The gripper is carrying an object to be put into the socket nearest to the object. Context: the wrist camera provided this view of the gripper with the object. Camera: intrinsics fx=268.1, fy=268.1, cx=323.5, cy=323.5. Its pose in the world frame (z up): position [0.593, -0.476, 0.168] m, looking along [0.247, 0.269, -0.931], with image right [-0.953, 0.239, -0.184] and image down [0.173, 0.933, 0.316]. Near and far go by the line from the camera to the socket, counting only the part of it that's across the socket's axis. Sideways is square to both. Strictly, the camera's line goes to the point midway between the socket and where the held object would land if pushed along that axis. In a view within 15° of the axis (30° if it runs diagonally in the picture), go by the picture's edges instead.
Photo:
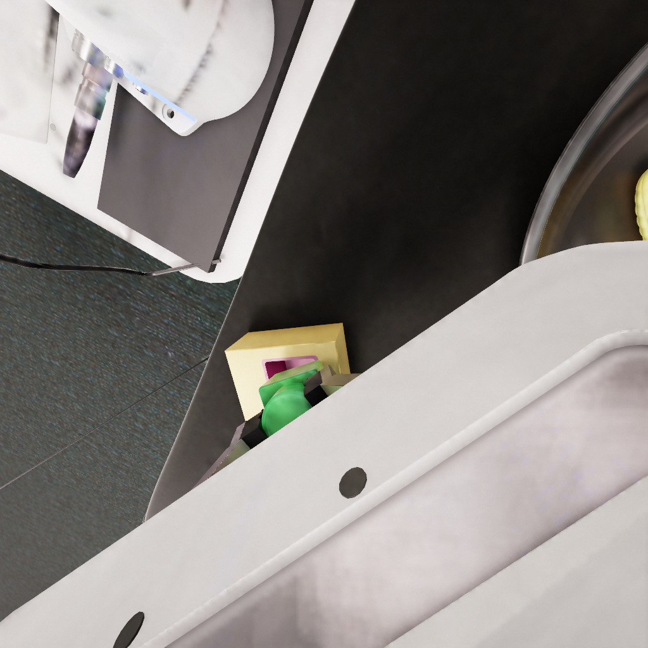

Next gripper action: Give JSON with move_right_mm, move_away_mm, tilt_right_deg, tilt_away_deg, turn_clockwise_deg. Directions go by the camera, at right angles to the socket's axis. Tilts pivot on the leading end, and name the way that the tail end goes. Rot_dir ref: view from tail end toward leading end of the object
{"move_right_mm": -7.9, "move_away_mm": 5.5, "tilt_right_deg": 1, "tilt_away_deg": 21, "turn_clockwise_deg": 11}

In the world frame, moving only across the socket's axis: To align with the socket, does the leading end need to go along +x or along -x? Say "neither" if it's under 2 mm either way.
+x

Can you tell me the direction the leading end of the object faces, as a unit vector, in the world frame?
[0.21, 0.28, -0.93]

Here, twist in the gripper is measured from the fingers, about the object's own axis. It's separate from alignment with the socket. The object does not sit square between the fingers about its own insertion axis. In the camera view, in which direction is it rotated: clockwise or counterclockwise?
Clockwise

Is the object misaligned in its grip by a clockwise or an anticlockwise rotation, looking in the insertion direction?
Clockwise

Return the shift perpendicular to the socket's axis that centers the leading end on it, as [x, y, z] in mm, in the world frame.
[9.6, -0.6, 0.0]
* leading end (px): (304, 390)
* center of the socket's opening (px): (294, 383)
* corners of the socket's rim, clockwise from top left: (264, 361), (314, 358), (323, 405), (275, 407)
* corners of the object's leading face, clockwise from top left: (273, 374), (320, 358), (336, 406), (289, 422)
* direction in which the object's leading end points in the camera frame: [0.04, 0.01, 1.00]
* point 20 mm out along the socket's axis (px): (284, 401)
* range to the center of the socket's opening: 18.2 cm
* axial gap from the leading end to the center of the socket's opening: 9.0 mm
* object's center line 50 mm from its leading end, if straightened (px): (276, 451)
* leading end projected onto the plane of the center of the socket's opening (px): (308, 383)
